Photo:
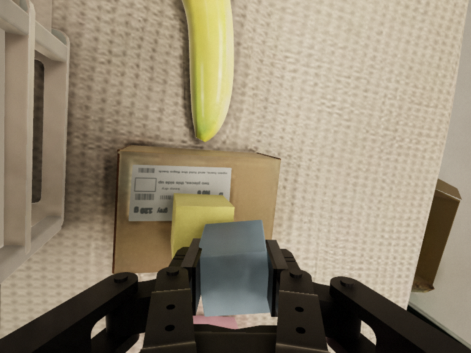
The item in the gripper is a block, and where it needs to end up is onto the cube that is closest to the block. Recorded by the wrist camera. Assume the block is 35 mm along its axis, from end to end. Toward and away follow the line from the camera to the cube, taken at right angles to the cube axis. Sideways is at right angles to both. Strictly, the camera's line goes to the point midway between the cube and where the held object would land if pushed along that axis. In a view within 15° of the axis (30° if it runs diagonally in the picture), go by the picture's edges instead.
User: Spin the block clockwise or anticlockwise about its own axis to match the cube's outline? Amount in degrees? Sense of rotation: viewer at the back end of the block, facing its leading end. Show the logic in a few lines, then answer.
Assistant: Across its leading end, its midline runs from [208, 249] to [264, 245]
Matched to the cube, that would run from [208, 244] to [264, 250]
So it's rolled about 12° anticlockwise
Answer: clockwise, 12°
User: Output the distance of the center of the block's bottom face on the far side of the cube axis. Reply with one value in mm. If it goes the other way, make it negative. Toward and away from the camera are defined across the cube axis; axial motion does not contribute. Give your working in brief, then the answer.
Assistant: Leading end at [236, 247], cube at [203, 234]
Gap along the axis ≈ 6.5 mm
Pushed straight on, it lands at [233, 243]
Its miss has a component of 21.2 px further from the camera
Scale that way ≈ 1.52 px/mm
Offset = 21.2 / 1.52 = 13.9 mm
Answer: 13.9
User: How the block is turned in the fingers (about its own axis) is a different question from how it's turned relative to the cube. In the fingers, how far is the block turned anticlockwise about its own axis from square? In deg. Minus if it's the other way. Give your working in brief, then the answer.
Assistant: Across its leading end, its midline runs from [208, 249] to [264, 245]
Square in the fingers, that would run from [208, 246] to [264, 248]
So it's rolled about 7° anticlockwise
Answer: 7
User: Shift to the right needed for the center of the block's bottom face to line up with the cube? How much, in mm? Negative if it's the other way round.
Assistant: -14.0
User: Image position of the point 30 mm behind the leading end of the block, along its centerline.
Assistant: [234, 279]
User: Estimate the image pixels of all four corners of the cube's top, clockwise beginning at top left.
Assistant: [175, 205], [235, 206], [230, 261], [172, 262]
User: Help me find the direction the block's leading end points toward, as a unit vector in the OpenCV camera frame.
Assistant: [0.03, -0.28, 0.96]
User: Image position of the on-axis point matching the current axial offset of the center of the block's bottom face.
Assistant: [205, 238]
